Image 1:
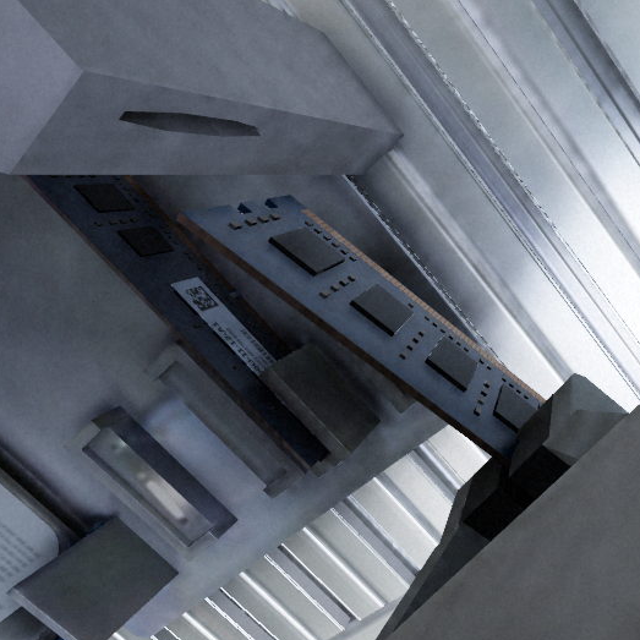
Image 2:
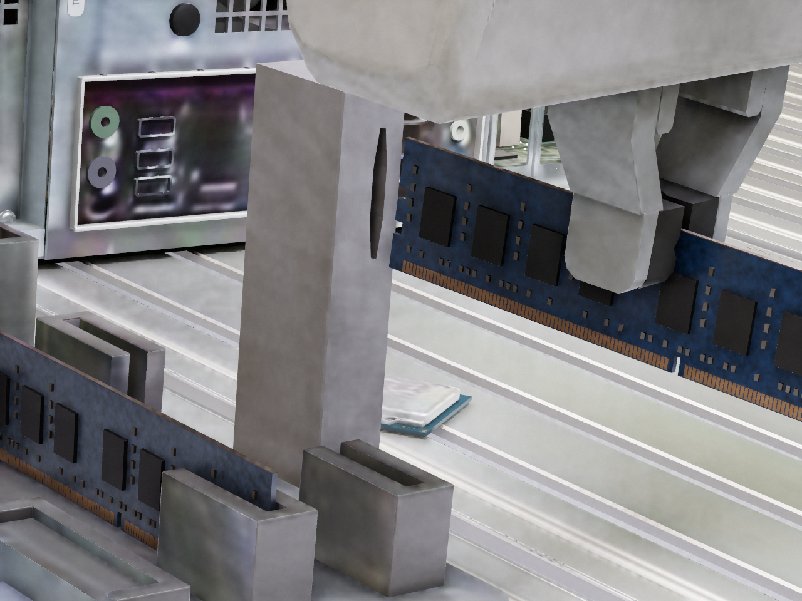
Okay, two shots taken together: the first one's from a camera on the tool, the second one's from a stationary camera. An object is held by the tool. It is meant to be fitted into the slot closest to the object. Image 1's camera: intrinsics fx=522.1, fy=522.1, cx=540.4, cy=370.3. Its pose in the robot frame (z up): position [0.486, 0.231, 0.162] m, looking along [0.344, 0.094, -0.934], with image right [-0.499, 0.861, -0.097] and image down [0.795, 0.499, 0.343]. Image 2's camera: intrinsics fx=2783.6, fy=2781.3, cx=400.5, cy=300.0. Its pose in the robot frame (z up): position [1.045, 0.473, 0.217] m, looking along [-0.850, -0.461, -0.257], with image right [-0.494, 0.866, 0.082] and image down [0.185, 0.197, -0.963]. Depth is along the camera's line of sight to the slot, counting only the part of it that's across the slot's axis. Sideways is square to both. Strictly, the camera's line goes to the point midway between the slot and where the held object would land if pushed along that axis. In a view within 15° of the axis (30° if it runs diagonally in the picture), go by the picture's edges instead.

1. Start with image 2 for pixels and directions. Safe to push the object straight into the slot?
No. Swing the object's rear end 11° toward the viewer, pivoting on its leading end. Shift the object 4 mm away from the viewer. Then guide it straight in.
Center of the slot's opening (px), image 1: (205, 125)
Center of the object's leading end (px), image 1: (242, 205)
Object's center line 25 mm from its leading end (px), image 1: (370, 304)
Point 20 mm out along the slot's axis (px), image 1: (296, 230)
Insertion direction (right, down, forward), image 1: [-0.62, -0.76, -0.21]
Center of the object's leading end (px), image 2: (399, 202)
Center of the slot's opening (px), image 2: (378, 194)
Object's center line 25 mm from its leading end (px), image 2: (485, 233)
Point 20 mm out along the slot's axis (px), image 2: (434, 214)
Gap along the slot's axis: 12 mm
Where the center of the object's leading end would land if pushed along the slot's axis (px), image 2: (365, 190)
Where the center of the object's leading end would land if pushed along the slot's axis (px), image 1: (185, 141)
